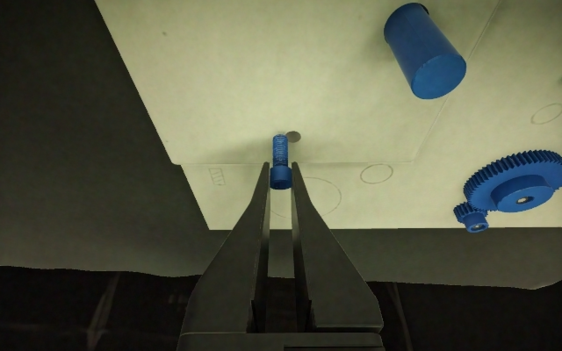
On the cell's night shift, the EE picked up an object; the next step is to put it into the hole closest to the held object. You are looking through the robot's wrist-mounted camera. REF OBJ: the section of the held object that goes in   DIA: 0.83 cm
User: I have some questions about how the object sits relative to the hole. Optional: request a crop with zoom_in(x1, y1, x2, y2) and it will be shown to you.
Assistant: zoom_in(230, 100, 330, 200)
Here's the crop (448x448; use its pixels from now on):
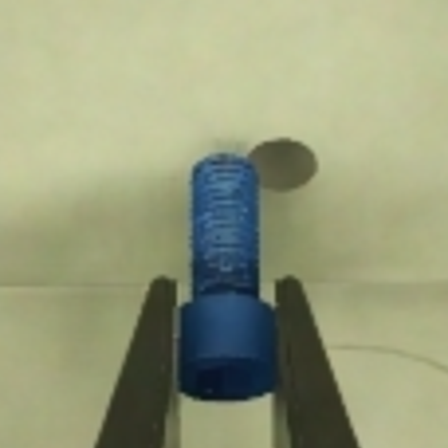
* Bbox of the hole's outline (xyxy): [245, 140, 316, 192]
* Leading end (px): (224, 173)
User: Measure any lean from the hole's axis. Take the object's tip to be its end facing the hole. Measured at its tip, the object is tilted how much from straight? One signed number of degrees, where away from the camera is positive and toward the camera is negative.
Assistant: -11°
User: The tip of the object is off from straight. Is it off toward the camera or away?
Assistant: toward
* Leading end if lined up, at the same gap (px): (281, 179)
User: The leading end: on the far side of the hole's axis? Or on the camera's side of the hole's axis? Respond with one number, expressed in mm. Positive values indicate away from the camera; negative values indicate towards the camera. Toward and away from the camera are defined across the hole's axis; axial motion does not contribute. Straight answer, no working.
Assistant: -1.3
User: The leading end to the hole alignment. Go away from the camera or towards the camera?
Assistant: Away
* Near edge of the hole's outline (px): (280, 139)
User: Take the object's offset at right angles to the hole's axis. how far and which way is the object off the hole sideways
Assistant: 7.1 mm left
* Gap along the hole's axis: 2.2 mm
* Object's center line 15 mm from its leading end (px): (226, 278)
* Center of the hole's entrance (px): (280, 166)
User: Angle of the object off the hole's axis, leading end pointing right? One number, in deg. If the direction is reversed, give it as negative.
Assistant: 0
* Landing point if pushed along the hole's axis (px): (224, 160)
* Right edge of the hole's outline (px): (316, 165)
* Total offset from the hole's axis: 7.2 mm
